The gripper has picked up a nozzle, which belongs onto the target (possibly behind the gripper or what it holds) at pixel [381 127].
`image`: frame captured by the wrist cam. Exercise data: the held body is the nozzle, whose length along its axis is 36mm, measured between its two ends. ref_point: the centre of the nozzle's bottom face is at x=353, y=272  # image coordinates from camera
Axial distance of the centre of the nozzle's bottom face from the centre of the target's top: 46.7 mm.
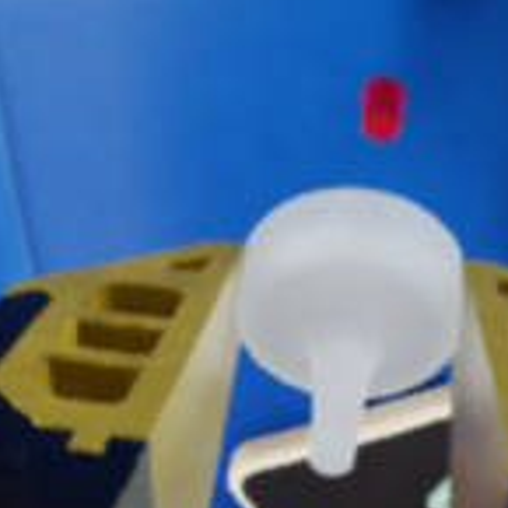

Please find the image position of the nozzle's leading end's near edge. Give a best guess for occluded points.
x=362, y=187
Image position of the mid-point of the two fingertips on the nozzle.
x=351, y=282
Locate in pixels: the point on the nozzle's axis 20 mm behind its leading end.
x=342, y=372
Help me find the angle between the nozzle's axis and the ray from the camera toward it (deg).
43
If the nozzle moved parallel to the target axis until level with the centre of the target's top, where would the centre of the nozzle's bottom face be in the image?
x=372, y=105
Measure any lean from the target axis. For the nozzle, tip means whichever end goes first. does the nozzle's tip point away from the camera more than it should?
no
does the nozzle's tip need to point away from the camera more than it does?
yes
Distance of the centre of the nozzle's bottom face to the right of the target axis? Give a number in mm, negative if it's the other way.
-2.0
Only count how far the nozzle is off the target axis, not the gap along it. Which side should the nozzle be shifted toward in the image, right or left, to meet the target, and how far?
Right, 2.0 mm
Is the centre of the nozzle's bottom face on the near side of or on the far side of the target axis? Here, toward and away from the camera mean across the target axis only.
Near side
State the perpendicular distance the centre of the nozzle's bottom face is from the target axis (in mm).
4.7
